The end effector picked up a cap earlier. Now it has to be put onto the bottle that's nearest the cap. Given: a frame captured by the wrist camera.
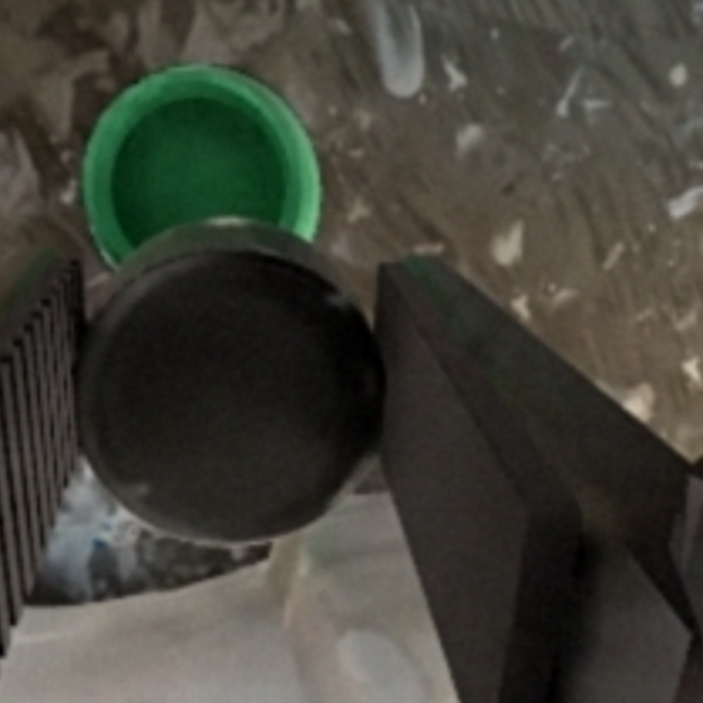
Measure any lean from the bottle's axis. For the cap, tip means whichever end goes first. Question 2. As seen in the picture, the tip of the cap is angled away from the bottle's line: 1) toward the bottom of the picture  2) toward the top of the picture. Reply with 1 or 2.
2

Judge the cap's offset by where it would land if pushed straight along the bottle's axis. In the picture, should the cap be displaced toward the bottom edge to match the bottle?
No

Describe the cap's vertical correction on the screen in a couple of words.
Move it up

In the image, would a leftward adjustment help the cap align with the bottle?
Yes
